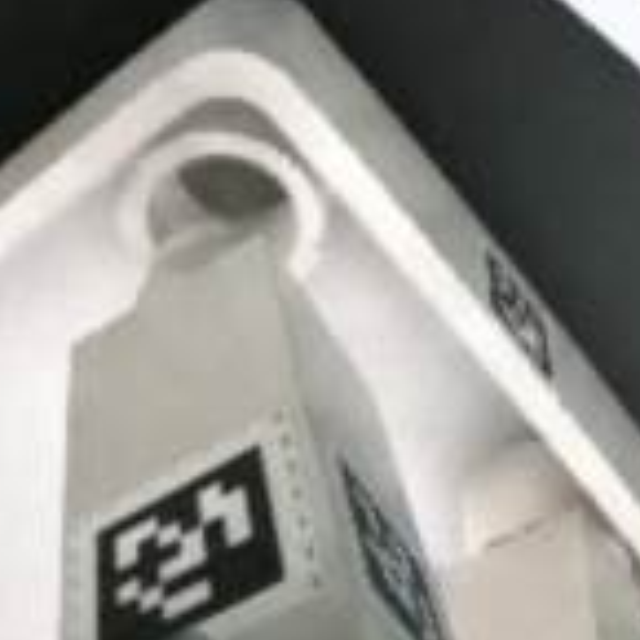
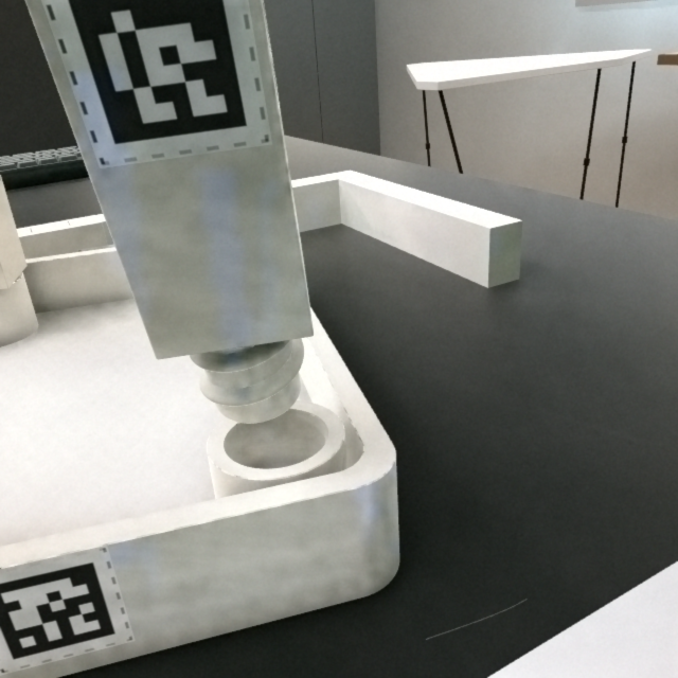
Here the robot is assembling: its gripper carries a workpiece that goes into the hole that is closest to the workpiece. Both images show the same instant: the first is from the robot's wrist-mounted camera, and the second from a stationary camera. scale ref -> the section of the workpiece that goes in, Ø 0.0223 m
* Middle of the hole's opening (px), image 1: [222, 224]
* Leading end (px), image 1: [210, 278]
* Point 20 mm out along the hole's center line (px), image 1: [204, 291]
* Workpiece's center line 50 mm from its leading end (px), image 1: [241, 479]
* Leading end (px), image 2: [258, 394]
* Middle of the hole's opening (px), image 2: [275, 436]
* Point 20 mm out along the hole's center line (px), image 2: [265, 361]
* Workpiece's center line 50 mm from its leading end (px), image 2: [209, 195]
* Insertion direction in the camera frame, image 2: [0.07, 0.90, 0.43]
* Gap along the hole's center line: 10.7 mm
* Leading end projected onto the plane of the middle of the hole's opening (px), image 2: [264, 432]
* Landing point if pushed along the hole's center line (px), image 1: [220, 242]
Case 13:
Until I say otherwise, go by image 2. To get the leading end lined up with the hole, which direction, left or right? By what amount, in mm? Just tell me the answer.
Right, 2.6 mm
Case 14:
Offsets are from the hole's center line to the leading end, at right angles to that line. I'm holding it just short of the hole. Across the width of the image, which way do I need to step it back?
To the right.
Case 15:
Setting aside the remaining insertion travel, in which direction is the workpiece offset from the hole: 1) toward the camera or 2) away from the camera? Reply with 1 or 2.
2
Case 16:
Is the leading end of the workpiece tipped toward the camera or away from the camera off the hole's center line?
Away
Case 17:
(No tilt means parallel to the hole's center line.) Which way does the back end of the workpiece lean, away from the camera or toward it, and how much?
Toward the camera, 12 degrees.
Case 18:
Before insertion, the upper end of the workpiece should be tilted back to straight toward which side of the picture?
Right
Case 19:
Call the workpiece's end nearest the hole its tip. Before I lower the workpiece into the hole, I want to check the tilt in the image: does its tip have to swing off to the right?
No
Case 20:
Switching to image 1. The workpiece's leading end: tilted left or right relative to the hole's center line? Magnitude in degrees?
Left, 11°
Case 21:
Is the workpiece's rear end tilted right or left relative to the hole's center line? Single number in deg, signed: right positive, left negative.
11
